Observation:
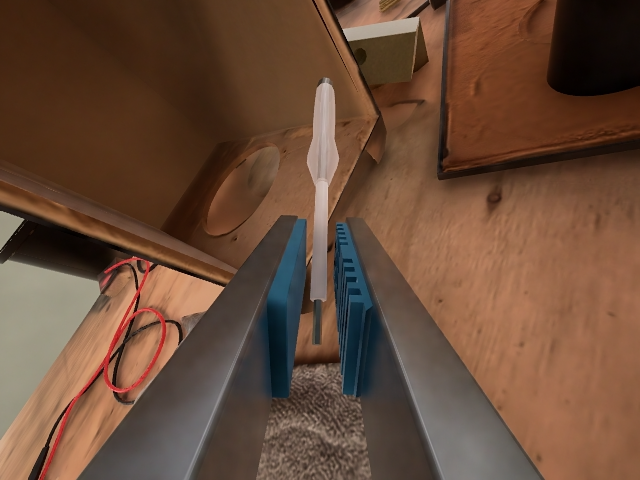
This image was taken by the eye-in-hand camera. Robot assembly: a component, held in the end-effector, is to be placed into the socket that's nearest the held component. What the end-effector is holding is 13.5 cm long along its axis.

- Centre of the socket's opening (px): (359, 56)
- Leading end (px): (325, 85)
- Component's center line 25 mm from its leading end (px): (324, 110)
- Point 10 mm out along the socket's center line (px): (357, 61)
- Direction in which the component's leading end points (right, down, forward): [0.03, -0.85, 0.53]
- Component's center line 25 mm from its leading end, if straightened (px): (311, 104)
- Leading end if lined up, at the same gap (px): (330, 104)
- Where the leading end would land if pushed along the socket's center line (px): (356, 41)
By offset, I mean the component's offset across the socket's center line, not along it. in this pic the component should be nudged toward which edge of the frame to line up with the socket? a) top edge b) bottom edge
b
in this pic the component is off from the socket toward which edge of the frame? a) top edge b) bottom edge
a
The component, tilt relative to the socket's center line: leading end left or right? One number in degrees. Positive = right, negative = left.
-15
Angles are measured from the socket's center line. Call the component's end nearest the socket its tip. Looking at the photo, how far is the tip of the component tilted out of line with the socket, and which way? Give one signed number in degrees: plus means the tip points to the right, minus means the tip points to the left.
-15°
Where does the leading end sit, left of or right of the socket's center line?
Left
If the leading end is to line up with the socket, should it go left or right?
Right
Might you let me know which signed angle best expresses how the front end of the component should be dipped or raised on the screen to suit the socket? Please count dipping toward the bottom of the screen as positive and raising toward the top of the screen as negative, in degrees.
+5°
